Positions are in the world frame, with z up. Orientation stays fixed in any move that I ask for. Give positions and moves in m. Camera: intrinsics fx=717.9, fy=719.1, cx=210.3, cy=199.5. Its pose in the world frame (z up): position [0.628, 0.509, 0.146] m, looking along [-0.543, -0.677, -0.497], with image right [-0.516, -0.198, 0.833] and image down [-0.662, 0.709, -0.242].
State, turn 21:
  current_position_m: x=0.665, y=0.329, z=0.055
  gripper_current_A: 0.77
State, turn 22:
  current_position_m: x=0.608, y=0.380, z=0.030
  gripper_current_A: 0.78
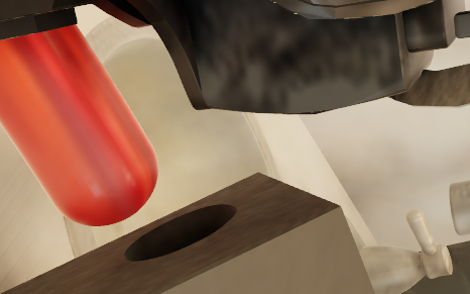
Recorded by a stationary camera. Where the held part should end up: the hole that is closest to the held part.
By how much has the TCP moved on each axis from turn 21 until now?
x=-0.057, y=0.051, z=-0.025

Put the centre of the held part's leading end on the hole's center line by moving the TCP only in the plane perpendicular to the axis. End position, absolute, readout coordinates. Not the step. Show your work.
Now at x=0.608, y=0.380, z=0.030
Move by x=0.000, y=0.001, z=0.011
x: 0.608 + 0.000 = 0.608
y: 0.380 + 0.001 = 0.381
z: 0.030 + 0.011 = 0.041
=> x=0.608, y=0.381, z=0.041
